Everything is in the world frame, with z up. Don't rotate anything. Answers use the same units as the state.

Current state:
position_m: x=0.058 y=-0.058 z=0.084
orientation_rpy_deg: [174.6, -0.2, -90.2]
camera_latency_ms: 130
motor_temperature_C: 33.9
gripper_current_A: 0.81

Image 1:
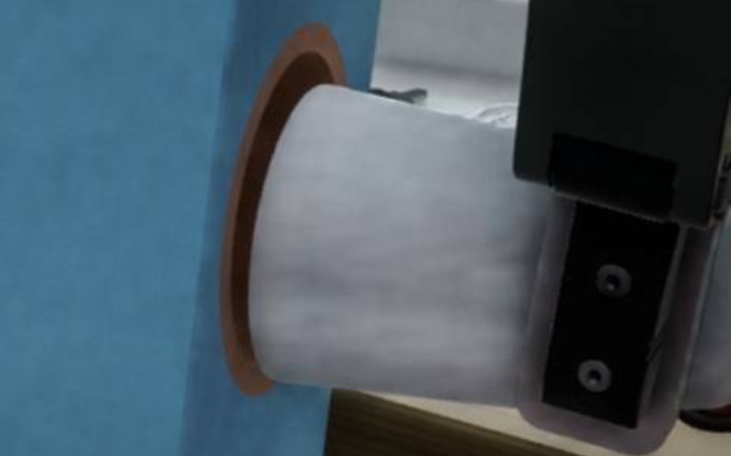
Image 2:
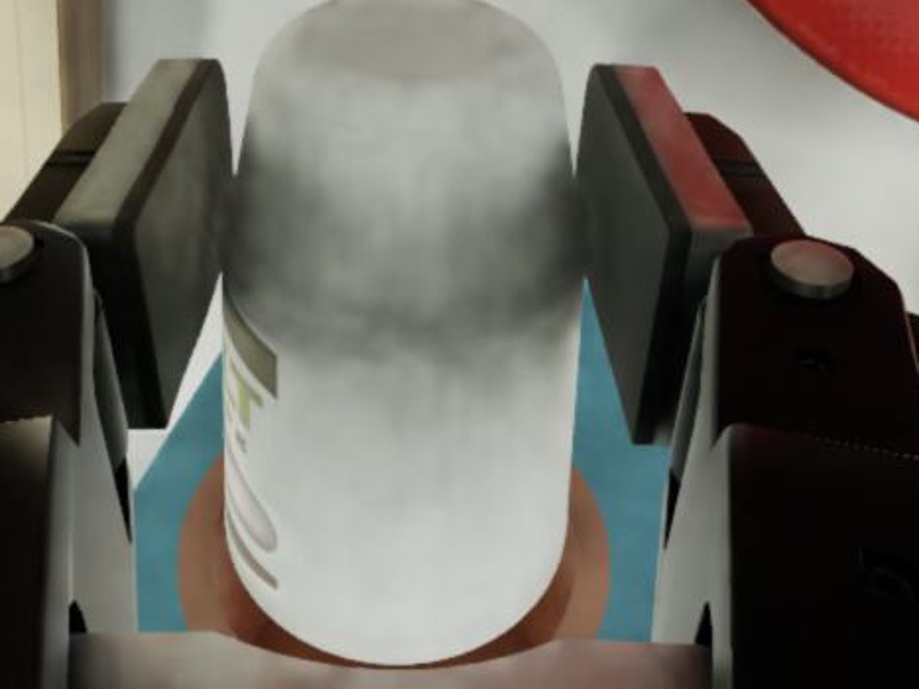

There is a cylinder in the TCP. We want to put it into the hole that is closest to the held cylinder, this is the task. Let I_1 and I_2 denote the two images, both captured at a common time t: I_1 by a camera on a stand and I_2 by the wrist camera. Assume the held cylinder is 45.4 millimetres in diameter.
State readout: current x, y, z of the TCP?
x=0.058 y=-0.058 z=0.084
